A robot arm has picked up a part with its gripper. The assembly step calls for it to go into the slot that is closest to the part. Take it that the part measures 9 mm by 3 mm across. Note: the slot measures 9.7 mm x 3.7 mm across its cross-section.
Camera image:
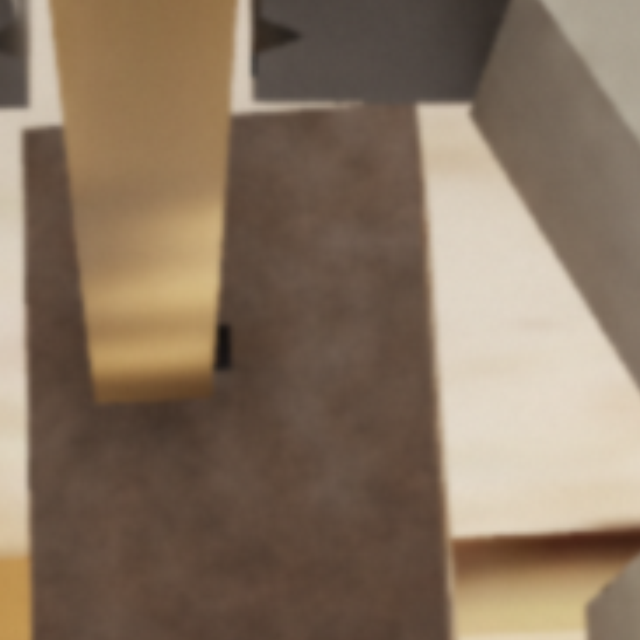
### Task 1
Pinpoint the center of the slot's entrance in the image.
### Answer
[170, 350]
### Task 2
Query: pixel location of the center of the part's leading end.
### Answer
[152, 381]
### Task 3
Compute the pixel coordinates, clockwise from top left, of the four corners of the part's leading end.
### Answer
[94, 365], [209, 360], [211, 398], [95, 403]
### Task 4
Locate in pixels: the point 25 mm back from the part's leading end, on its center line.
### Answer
[151, 309]
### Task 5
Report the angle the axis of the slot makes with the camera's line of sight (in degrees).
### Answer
14
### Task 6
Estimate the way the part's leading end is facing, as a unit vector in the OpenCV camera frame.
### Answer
[-0.06, 0.33, 0.94]
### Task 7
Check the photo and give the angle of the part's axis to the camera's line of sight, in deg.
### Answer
12
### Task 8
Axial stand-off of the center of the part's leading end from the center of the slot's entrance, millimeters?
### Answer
Hard to tell when looking along the axis: roughly 3 to 29 mm. A look from the side would help.
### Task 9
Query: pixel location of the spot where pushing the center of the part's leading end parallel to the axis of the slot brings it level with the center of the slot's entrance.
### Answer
[164, 404]
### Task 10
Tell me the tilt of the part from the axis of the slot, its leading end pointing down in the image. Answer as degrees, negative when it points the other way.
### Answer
-1
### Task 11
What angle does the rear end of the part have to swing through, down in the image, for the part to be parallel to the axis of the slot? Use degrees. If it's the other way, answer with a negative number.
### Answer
-1
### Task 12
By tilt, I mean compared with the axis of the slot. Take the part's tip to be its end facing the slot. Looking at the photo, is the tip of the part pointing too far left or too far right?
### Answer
It's pointing too far left.
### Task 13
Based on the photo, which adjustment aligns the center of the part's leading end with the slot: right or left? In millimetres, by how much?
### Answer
0.4 mm right
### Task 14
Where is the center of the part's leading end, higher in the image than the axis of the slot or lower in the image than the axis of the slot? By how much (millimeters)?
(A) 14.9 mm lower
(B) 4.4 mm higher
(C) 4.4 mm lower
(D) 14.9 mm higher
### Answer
C
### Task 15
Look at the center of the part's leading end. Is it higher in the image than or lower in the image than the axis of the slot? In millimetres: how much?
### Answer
4.4 mm lower
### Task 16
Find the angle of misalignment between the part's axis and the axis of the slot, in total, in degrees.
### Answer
6
